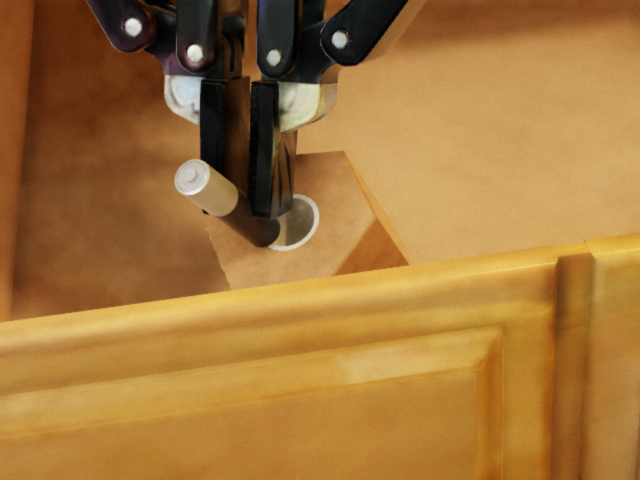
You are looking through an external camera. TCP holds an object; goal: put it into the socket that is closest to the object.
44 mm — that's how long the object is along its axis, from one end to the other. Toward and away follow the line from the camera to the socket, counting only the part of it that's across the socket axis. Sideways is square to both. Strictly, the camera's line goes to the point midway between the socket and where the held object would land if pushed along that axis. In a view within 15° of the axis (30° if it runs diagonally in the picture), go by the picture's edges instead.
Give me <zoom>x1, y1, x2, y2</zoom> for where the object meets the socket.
<zoom>190, 120, 350, 280</zoom>
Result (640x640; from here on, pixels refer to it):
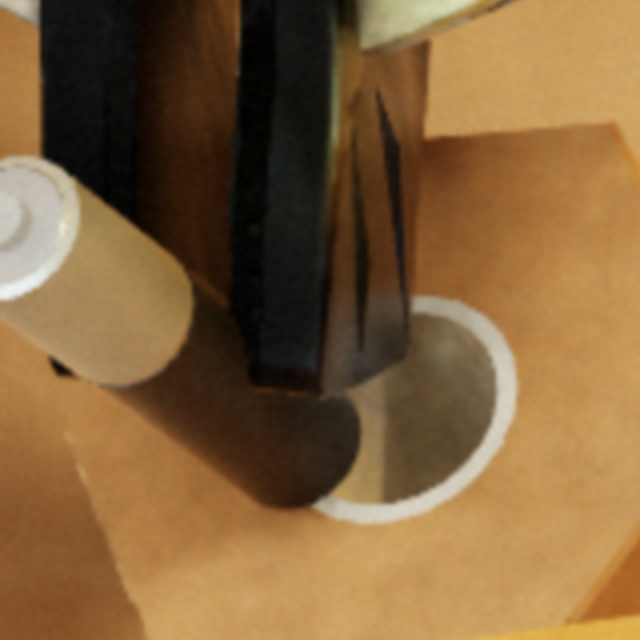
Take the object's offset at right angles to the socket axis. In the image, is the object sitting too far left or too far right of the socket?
Left
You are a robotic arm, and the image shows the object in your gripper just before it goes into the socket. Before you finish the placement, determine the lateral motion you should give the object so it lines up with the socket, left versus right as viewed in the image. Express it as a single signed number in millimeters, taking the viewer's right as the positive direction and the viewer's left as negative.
+7 mm
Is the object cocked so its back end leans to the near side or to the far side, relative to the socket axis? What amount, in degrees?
Near side, 6°
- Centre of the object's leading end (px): (298, 446)
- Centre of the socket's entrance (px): (394, 408)
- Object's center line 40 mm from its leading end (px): (24, 238)
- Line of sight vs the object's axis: 34°
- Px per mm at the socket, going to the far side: 11.0
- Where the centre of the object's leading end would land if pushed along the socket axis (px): (302, 450)
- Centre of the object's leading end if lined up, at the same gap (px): (390, 403)
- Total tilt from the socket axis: 9°
